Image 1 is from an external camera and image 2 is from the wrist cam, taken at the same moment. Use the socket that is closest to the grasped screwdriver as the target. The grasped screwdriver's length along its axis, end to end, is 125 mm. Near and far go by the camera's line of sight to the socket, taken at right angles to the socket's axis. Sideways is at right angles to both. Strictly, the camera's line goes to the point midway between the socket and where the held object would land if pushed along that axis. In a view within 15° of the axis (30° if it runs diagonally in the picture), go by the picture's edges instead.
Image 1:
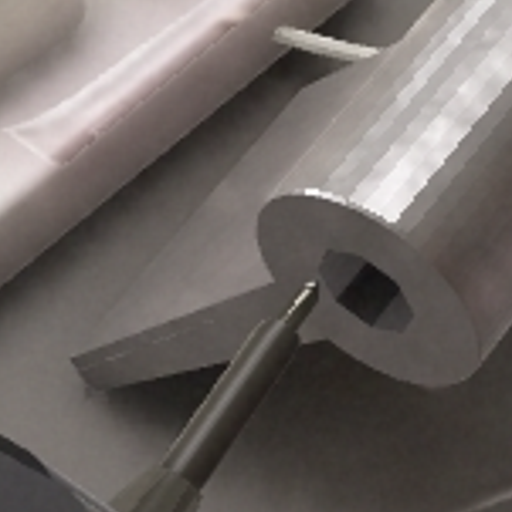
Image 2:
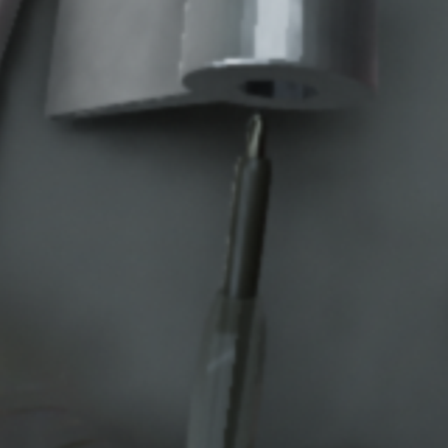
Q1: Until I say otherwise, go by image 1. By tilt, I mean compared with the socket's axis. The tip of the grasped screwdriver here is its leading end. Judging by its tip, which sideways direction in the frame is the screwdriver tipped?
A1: Left
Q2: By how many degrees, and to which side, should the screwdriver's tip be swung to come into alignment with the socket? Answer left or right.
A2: 4.2 degrees, right
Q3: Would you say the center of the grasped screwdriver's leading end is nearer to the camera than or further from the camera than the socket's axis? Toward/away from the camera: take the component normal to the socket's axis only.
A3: Nearer
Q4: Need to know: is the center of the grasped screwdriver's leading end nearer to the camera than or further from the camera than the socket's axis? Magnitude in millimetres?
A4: Nearer, 3 mm
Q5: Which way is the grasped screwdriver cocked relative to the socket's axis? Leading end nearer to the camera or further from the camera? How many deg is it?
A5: Nearer, 10.3 degrees
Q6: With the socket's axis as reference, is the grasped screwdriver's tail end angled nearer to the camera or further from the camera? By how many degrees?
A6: Further, 10.3 degrees
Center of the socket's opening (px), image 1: [365, 291]
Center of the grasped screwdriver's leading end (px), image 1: [321, 275]
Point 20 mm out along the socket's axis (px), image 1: [268, 411]
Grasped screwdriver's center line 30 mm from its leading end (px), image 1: [177, 482]
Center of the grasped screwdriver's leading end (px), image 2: [260, 104]
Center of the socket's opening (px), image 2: [277, 90]
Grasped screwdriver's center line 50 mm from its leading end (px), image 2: [226, 398]
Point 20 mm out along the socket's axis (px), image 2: [268, 213]
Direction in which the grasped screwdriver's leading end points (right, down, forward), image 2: [0.10, -0.97, -0.24]
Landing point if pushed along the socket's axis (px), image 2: [262, 81]
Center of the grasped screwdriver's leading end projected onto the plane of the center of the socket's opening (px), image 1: [339, 253]
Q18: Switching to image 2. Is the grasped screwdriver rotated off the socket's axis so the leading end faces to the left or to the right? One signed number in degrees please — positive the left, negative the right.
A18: -2.1
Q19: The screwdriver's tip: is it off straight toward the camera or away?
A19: Toward, by 10.9°.
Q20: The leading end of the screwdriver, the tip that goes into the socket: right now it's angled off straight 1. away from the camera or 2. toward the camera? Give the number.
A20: 2
